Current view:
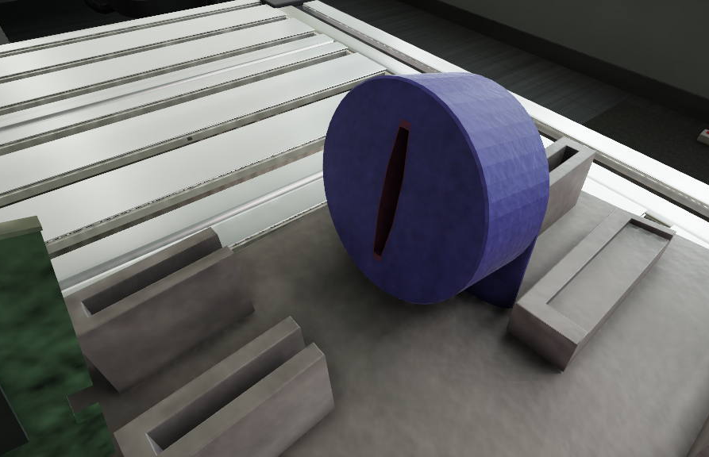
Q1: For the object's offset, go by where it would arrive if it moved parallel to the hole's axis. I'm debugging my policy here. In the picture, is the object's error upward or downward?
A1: Downward
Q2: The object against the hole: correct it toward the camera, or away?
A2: away
